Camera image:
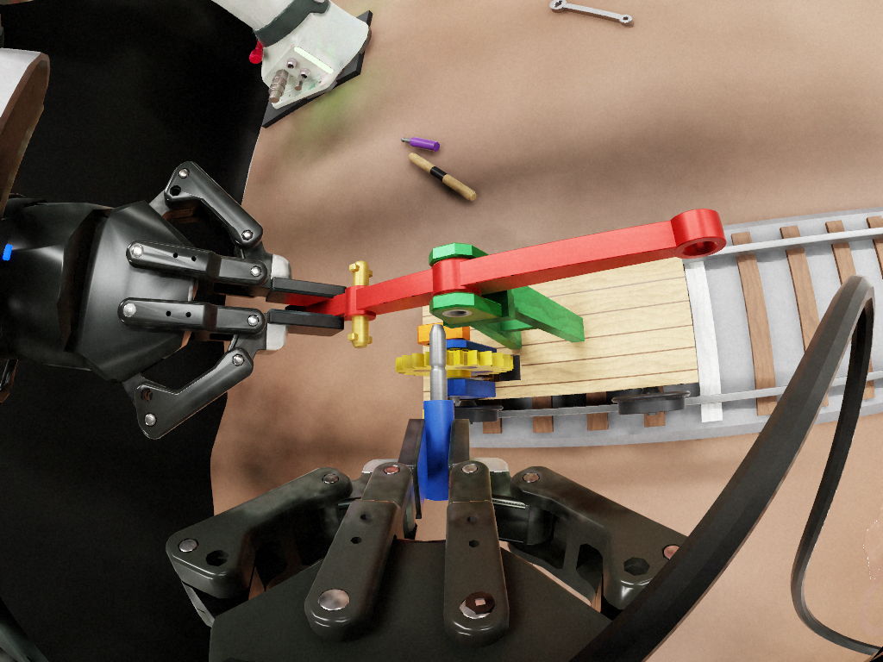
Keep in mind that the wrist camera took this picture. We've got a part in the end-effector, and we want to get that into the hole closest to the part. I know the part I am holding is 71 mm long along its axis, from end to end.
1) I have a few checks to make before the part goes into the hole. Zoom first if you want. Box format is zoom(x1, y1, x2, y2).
zoom(370, 300, 490, 420)
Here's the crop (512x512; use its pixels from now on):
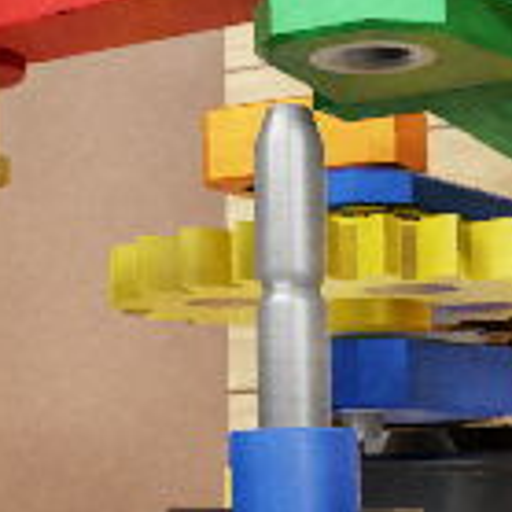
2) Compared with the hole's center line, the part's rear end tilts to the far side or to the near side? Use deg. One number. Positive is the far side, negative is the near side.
-1
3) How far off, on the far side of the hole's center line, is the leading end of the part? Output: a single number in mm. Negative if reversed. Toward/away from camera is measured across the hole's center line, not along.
8.1
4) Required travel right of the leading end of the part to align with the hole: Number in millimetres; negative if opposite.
8.2
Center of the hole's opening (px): (372, 56)
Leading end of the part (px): (288, 108)
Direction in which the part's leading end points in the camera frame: [-0.02, -0.98, 0.21]
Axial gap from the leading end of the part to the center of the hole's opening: 3.0 mm
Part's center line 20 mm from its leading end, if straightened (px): (292, 312)
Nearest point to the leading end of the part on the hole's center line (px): (373, 87)
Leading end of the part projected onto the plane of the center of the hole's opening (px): (288, 78)
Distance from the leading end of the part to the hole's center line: 11.5 mm
